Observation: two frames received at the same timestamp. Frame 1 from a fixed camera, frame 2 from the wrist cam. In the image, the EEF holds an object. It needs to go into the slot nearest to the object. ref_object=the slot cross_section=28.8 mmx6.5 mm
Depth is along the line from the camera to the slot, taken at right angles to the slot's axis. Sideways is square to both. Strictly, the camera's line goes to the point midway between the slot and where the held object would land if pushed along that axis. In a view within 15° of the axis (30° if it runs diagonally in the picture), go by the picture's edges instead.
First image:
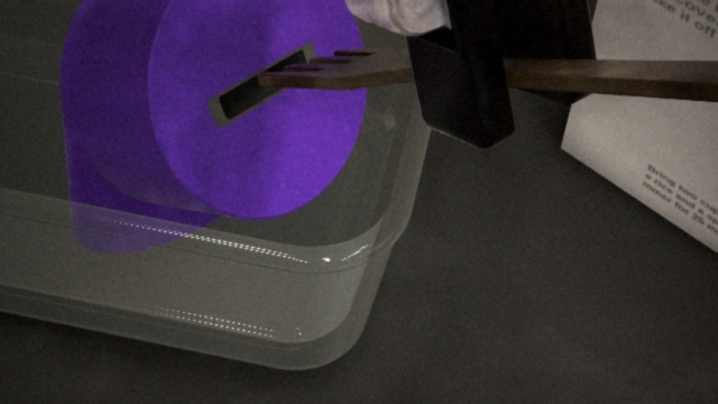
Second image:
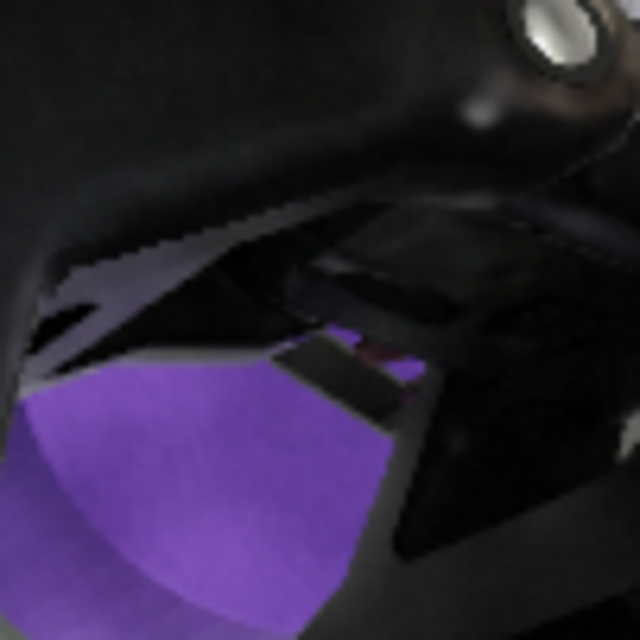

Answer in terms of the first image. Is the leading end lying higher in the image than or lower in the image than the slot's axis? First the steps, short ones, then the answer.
Leading end at x=302, y=67, slot at x=265, y=84
Gap along the axis ≈ 17.1 mm
Pushed straight in, it lands at x=260, y=65
Its miss has a component of 18.5 px up in the image
Scale that way ≈ 3.99 px/mm
Offset = 18.5 / 3.99 = 4.6 mm
So: Higher

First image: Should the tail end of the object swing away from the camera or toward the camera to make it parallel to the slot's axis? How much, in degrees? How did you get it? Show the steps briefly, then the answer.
Leading end at x=302, y=67
50 mm back along its center line: x=408, y=70
If it were straight, that would be at x=444, y=72
The difference has a component of 33.0 px toward the camera
At about 3.42 px/mm, that's 33.0 / 3.42 = 9.6 mm
Its tail end leans asin(9.6 / 50) = 11° that way, so its leading end points away from the camera
So: Away, 11 degrees

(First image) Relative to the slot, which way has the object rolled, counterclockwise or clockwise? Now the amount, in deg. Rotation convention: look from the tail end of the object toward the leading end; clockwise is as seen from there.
Clockwise, 10 degrees

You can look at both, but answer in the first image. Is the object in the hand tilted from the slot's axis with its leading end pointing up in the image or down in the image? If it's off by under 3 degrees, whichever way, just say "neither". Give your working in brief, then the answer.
Leading end at x=302, y=67
50 mm back along its center line: x=408, y=70
If it were straight, that would be at x=444, y=72
The difference has a component of 0.3 px up in the image
At about 4.69 px/mm, that's 0.3 / 4.69 = 0.1 mm
Its tail end leans asin(0.1 / 50) = 0° that way
So: neither

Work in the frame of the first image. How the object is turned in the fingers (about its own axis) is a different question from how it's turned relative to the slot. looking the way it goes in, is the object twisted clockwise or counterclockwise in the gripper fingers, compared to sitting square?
clockwise

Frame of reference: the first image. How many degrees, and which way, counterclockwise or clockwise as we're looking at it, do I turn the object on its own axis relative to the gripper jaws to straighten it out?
8 degrees counterclockwise

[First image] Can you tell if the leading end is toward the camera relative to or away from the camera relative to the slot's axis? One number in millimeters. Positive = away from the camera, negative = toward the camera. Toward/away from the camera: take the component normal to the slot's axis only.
-1.9

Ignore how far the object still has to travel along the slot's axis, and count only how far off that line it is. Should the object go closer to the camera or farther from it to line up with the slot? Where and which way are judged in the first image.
Farther
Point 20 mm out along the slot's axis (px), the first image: x=314, y=87
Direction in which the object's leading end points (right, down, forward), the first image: [-0.49, -0.09, 0.87]
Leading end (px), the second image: x=343, y=327
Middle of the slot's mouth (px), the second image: x=301, y=348
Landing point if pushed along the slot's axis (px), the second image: x=280, y=379
